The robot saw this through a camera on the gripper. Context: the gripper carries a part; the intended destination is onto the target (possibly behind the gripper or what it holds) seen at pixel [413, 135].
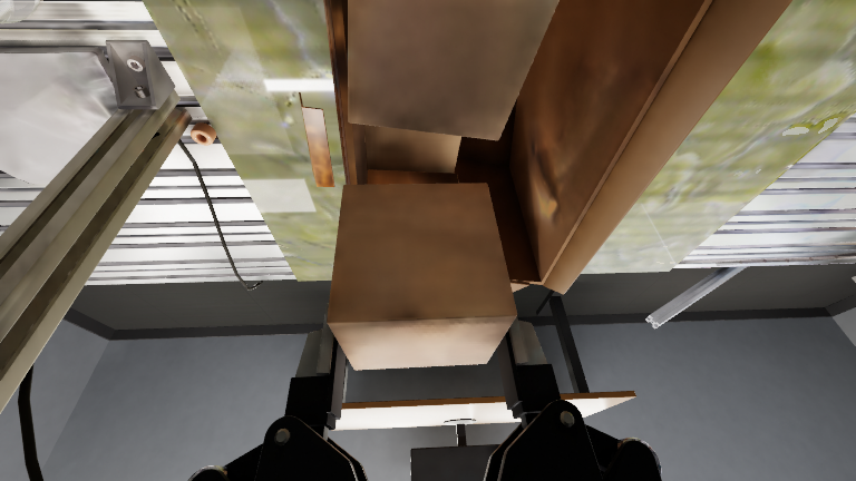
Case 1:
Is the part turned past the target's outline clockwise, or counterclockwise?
counterclockwise
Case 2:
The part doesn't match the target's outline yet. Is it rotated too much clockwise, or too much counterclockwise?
It's rotated too much counterclockwise.
